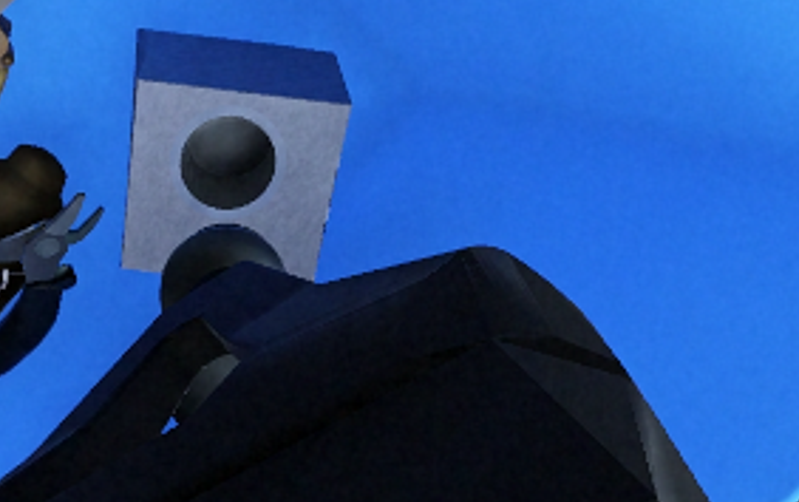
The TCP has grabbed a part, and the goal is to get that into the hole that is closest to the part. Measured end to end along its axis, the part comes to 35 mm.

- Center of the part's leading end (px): [226, 265]
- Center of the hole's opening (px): [227, 163]
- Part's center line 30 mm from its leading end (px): [217, 369]
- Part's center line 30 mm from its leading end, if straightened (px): [220, 371]
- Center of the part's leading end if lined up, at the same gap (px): [217, 304]
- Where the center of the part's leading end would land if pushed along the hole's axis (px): [234, 133]
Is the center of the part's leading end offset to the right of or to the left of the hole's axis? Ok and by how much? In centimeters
Right, 0.11 cm
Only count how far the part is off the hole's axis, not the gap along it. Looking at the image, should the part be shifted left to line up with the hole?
Yes
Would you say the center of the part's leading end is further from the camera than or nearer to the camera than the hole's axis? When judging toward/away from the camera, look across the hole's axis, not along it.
Nearer
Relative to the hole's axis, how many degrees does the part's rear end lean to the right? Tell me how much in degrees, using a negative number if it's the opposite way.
-1
